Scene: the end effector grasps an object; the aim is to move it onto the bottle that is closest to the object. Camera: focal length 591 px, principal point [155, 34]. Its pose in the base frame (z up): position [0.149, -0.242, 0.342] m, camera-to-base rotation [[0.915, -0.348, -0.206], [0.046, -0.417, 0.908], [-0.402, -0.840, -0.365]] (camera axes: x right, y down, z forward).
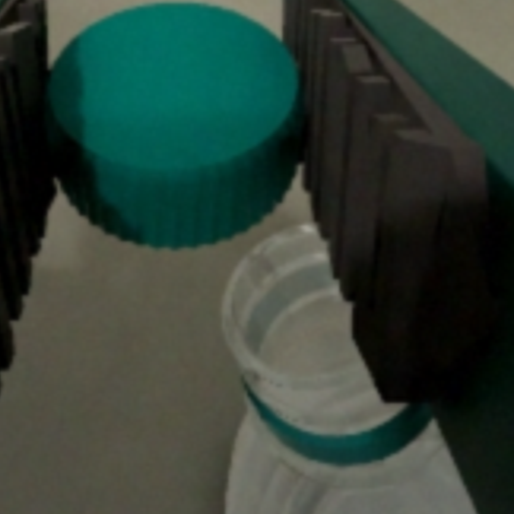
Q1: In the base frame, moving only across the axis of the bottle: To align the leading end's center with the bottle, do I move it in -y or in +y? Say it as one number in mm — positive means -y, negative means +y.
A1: 1.5
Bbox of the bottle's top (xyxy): [219, 218, 411, 386]
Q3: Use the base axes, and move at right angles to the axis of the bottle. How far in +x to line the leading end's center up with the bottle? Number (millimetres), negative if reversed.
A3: 8.3
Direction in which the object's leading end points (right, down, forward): [0.06, 0.79, 0.61]
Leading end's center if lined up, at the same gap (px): [235, 127]
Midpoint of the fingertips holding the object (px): [168, 51]
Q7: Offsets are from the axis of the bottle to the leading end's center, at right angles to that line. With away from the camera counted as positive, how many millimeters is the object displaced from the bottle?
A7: 3.3 mm
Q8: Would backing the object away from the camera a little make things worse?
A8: Yes
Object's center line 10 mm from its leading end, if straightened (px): [144, 78]
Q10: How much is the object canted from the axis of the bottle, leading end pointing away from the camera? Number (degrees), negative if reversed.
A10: 18
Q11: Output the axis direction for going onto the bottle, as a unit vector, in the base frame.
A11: [0.00, 0.00, -1.00]
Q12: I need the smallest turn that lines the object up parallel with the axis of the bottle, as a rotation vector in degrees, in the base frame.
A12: [-14, -21, 0]
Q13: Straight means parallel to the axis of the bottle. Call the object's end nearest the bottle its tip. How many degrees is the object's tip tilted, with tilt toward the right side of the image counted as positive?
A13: -17°
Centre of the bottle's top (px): [309, 291]
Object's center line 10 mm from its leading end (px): [172, 84]
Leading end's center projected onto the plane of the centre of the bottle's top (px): [254, 297]
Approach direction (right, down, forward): [0.40, 0.84, 0.37]
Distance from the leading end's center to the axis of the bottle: 8.5 mm
